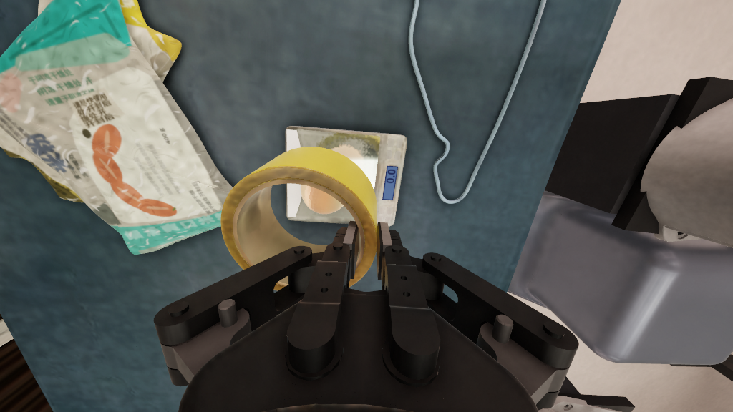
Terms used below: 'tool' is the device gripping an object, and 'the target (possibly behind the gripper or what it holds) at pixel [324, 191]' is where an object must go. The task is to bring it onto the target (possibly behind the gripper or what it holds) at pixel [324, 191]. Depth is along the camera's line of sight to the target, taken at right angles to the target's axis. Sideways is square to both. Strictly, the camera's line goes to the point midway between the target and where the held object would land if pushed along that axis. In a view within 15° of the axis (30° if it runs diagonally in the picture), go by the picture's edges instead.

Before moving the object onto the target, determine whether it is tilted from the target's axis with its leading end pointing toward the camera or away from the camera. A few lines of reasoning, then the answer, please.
Leading end at (317, 206)
50 mm back along its center line: (300, 239)
If it were straight, that would be at (304, 232)
The difference has a component of 8.8 px away from the camera
At about 1.35 px/mm, that's 8.8 / 1.35 = 6.5 mm
Its rear end leans asin(6.5 / 50) = 7° that way, so its leading end points toward the camera
=> toward
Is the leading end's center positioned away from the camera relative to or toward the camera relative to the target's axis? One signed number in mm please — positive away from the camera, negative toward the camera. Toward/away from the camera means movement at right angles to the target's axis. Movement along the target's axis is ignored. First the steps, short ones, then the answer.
Leading end at (317, 206), target at (324, 191)
Gap along the axis ≈ 8.2 mm
Pushed straight on, it lands at (319, 203)
Its miss has a component of 13.0 px away from the camera
Scale that way ≈ 1.06 px/mm
Offset = 13.0 / 1.06 = 12.3 mm
=> 12.3
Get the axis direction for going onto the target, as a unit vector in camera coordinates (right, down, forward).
[-0.03, -0.34, 0.94]
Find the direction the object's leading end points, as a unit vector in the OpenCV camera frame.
[0.04, -0.44, 0.90]
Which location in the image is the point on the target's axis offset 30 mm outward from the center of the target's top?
(318, 202)
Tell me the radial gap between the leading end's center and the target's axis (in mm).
12.3 mm
